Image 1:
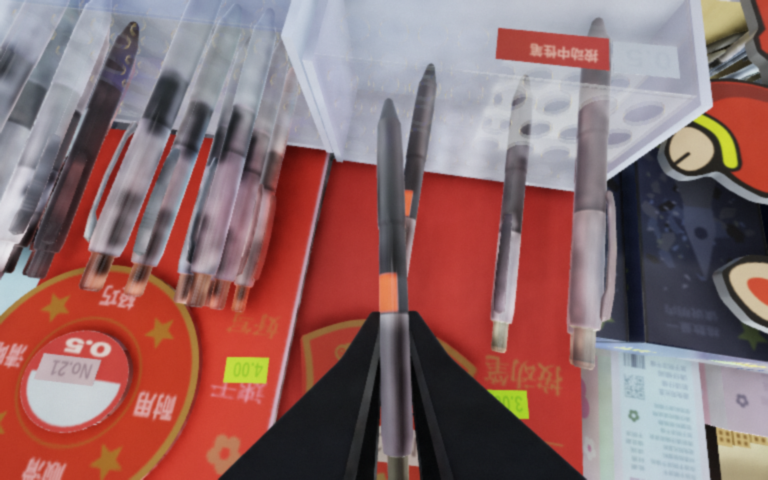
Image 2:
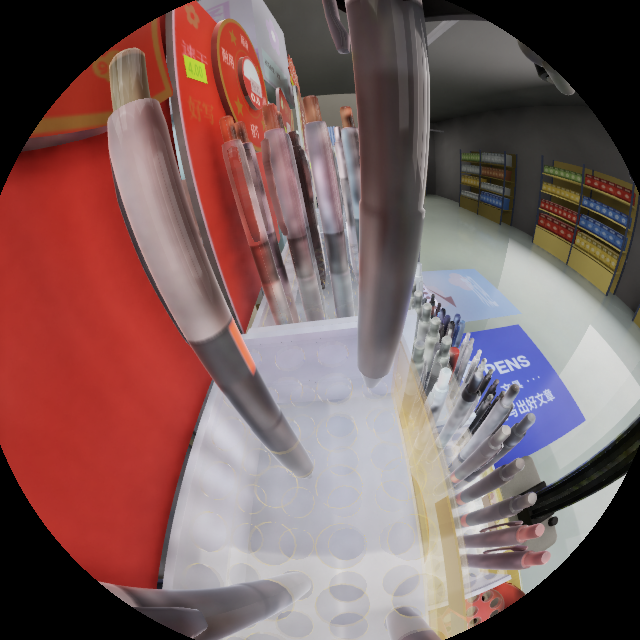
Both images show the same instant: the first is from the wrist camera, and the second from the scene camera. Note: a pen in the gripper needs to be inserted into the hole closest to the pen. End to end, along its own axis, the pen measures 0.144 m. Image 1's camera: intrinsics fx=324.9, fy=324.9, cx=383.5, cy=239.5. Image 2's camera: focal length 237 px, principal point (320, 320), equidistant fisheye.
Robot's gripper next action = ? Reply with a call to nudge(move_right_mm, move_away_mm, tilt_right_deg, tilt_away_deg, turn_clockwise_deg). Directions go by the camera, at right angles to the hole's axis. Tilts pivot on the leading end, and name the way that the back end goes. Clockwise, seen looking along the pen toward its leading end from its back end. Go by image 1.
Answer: nudge(-3.4, -4.8, -10, 3, 0)
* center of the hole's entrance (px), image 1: (383, 85)
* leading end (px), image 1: (388, 99)
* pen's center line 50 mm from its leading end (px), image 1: (391, 207)
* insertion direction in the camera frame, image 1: [0.16, -0.95, 0.28]
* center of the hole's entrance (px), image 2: (384, 381)
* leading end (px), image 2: (370, 384)
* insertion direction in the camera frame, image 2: [0.12, 0.80, 0.59]
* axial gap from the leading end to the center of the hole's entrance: 2.5 mm
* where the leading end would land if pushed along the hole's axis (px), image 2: (370, 388)
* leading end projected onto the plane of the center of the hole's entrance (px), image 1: (389, 95)

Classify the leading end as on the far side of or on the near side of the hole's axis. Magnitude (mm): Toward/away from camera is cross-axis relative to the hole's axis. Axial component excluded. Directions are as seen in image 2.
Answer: near side, 3.8 mm

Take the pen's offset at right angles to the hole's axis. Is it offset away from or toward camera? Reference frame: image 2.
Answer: Toward
